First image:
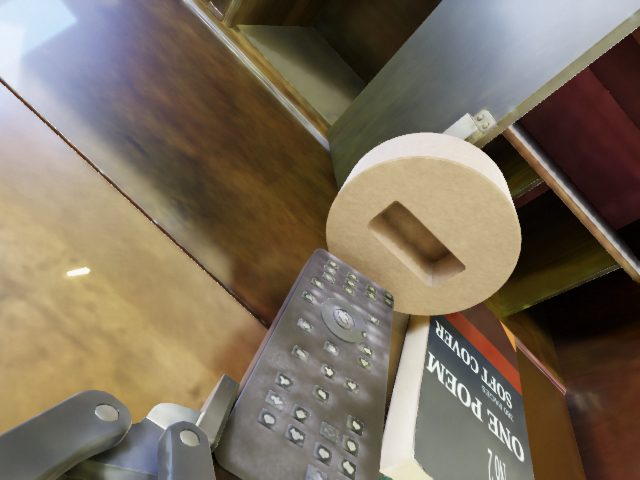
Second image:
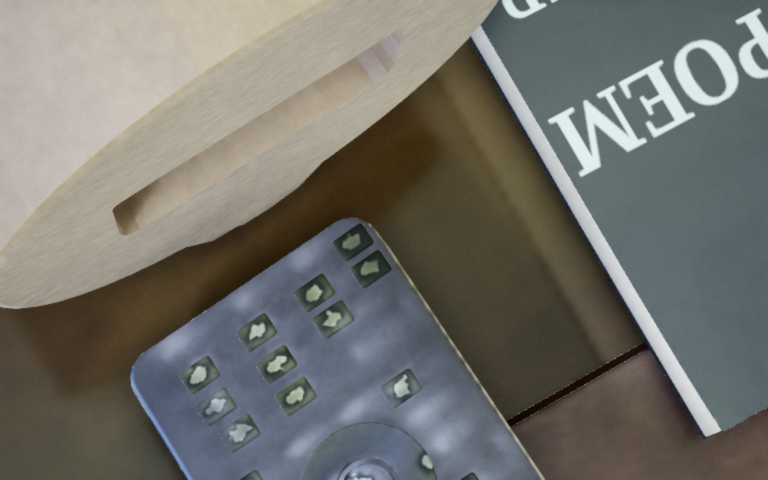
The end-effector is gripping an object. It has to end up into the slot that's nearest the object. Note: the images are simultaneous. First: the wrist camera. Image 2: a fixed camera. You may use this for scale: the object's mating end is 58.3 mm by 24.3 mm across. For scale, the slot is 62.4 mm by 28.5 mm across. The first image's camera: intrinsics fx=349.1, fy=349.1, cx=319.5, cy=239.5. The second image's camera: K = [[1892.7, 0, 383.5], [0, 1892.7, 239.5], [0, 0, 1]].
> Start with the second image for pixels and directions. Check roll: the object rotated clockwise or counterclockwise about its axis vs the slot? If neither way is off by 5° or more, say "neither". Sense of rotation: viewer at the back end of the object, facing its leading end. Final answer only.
counterclockwise

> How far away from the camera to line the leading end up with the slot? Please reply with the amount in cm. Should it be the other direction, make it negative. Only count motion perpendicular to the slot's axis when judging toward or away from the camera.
-3.97

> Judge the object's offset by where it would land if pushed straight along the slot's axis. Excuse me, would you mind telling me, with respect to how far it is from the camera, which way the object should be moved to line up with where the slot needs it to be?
Nearer the camera

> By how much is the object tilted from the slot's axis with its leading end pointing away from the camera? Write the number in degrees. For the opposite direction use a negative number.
7

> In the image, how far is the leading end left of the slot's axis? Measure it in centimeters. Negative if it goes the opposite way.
1.88
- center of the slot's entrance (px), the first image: [415, 246]
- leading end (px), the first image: [347, 281]
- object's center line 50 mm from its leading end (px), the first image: [331, 334]
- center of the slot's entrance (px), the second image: [259, 136]
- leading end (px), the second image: [250, 296]
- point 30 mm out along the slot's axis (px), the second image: [348, 268]
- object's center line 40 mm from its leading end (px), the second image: [354, 457]
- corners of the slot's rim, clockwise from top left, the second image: [111, 207], [404, 26], [392, 72], [121, 240]
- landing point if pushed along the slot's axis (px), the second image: [202, 223]
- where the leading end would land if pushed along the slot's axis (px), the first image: [353, 265]

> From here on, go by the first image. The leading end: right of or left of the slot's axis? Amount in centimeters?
left, 3.46 cm

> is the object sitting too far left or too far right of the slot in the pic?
too far left

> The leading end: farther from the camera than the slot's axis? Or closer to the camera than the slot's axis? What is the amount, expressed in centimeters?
farther, 2.71 cm

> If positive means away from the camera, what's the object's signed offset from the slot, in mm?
+27.1 mm
